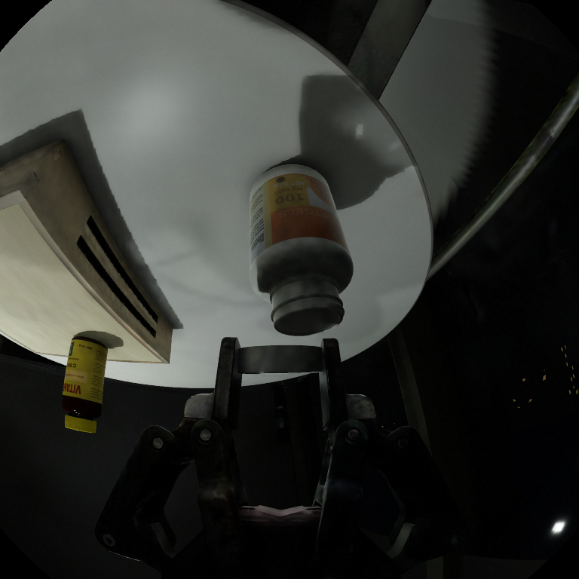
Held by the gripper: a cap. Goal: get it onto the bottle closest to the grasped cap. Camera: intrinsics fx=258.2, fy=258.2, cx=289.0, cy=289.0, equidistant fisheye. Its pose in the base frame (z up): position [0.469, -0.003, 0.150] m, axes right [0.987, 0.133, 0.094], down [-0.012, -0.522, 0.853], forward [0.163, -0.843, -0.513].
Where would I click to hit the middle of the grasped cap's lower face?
[279, 350]
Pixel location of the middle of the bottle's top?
[308, 323]
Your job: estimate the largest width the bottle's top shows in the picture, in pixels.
70 px
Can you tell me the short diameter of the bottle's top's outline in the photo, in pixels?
28 px
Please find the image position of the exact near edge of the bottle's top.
[309, 307]
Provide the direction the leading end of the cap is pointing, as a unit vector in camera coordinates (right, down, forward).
[-0.02, -0.94, 0.33]
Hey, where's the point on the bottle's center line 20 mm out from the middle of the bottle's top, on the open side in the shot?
[314, 362]
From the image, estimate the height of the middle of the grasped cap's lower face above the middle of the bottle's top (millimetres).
12.6 mm
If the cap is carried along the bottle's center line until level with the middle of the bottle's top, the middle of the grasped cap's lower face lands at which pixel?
[277, 325]
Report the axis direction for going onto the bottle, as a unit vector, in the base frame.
[0.00, 0.00, -1.00]
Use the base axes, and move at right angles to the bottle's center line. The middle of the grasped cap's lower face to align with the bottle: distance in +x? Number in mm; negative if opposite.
15.3
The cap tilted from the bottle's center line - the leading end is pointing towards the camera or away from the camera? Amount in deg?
Towards, 12 deg
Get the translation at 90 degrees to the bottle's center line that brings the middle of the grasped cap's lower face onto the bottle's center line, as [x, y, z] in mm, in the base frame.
[15.3, 1.5, 0.0]
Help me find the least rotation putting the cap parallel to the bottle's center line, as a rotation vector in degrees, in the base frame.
[-12, 2, 0]
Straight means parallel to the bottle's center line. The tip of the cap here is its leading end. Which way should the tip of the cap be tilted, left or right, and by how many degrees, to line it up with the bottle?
Left, 5 degrees
